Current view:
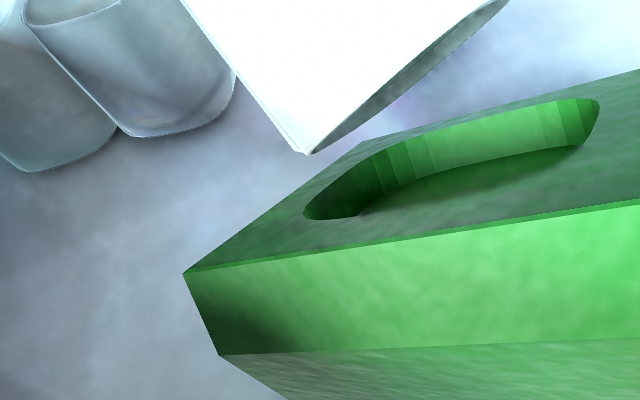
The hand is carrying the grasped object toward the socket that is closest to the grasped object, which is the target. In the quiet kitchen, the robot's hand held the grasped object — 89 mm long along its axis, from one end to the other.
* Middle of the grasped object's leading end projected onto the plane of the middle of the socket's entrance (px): (435, 141)
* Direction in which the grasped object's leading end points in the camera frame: [0.62, 0.79, -0.02]
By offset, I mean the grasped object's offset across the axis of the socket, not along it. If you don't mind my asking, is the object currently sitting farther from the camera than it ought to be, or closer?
farther
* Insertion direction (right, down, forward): [0.35, 0.91, 0.23]
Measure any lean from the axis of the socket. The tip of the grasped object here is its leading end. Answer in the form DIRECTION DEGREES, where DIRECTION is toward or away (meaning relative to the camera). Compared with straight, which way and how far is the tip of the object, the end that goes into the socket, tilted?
toward 10
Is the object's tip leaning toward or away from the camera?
It's leaning toward the camera.
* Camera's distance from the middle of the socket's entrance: 17.6 cm
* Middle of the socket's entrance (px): (448, 155)
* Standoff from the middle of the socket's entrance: 0.022 m
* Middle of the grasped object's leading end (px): (413, 74)
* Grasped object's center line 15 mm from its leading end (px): (383, 36)
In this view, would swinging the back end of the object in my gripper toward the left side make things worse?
Yes
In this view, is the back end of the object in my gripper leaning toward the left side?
Yes
